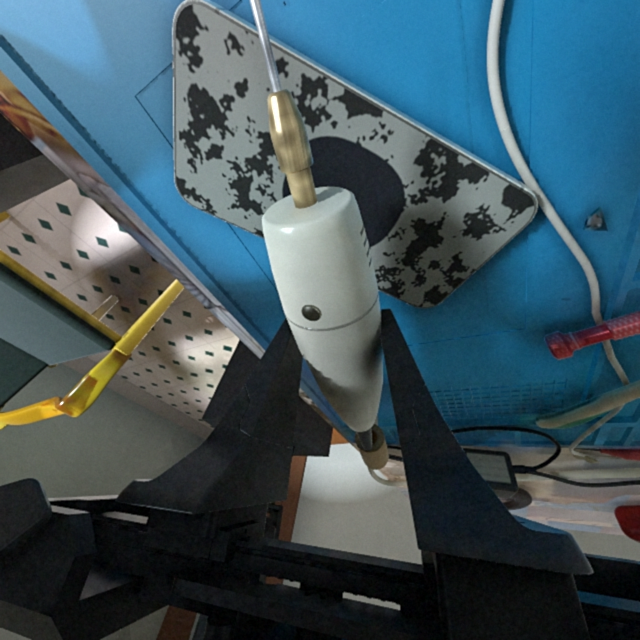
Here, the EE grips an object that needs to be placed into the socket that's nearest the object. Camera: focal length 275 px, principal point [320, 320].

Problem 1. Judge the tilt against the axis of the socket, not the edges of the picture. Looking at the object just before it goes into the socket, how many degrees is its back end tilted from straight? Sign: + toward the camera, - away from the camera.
-2.2°
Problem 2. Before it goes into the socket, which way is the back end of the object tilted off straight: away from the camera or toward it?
The back end is tilted 2.2° away from the camera.
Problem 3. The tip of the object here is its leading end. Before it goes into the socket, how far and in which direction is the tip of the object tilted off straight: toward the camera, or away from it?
2.2° toward the camera
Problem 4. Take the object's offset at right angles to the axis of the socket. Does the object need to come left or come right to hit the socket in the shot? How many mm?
Right, 3.2 mm
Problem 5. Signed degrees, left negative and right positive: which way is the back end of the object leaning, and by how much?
+2.0°
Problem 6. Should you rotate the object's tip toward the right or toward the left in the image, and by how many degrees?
Toward the right, 2.0°
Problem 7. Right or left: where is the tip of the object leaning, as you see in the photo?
left
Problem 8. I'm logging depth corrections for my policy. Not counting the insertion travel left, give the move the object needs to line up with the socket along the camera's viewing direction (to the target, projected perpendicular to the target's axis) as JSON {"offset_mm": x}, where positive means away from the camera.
{"offset_mm": 6.8}
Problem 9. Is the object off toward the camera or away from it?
toward
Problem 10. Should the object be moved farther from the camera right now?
Yes
